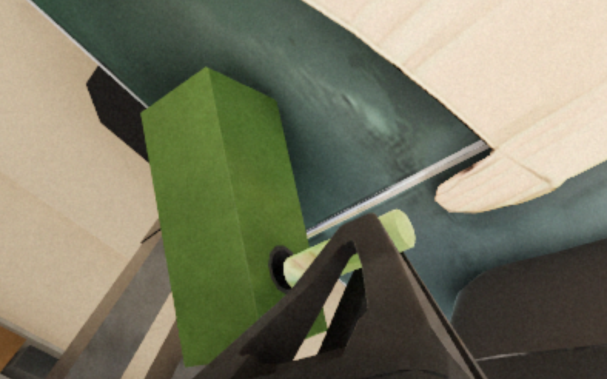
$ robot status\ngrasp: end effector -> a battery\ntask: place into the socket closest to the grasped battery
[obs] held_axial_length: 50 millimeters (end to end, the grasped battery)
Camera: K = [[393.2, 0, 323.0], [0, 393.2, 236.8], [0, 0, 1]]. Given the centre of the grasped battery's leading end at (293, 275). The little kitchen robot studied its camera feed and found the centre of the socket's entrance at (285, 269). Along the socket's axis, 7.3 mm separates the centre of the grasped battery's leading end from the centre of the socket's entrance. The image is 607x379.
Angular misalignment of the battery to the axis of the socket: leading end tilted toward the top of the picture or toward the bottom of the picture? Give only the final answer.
down
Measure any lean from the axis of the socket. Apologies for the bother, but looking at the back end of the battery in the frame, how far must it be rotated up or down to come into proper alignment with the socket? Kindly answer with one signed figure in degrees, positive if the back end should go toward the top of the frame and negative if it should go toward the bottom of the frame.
-6°
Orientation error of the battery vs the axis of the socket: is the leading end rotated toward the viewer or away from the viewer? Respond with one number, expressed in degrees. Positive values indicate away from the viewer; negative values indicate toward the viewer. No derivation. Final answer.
-1
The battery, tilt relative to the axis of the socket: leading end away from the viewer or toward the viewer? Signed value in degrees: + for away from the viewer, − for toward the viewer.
-1
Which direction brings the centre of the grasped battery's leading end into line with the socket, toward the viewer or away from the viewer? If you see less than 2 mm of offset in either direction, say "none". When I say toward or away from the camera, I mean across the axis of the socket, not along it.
away
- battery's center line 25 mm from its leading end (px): (345, 253)
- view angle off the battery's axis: 55°
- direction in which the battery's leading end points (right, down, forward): [-0.80, 0.37, 0.48]
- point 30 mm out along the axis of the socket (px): (346, 252)
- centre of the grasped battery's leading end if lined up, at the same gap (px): (299, 265)
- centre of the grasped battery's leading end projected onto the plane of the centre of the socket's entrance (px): (278, 278)
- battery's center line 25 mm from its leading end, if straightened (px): (347, 260)
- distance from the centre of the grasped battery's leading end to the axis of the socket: 6.4 mm
